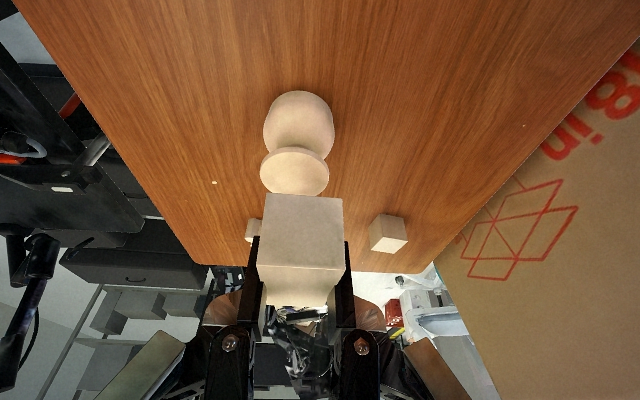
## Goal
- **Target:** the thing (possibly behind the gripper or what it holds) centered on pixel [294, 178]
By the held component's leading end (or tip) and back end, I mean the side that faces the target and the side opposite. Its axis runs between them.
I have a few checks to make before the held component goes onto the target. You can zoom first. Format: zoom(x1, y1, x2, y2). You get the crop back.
zoom(200, 80, 460, 340)
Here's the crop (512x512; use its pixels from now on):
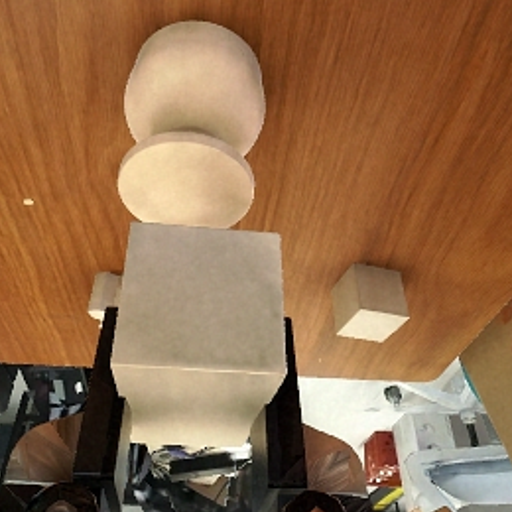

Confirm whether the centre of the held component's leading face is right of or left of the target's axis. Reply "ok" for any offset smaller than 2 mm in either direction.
right

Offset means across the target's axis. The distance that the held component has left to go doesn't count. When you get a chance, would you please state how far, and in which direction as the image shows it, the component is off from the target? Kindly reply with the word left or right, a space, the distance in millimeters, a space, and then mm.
right 5.8 mm
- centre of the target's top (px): (185, 194)
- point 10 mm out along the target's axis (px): (183, 219)

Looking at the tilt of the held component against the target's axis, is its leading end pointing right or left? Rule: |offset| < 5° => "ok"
ok
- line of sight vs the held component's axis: 64°
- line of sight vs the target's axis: 47°

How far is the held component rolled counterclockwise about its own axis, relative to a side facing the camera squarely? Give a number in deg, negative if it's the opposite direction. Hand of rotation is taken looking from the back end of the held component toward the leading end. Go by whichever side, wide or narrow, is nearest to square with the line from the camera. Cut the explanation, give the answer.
-1
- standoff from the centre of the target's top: 38.7 mm
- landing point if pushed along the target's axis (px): (207, 181)
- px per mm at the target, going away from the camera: 2.3
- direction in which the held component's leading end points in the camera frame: [0.02, -0.84, 0.55]
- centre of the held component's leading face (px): (198, 295)

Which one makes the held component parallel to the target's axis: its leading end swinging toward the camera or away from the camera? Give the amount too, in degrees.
away, 5°

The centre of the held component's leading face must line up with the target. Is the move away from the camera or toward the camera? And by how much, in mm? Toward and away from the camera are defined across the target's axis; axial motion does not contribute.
away, 6.2 mm

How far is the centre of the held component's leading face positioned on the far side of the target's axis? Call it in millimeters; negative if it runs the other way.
-6.2
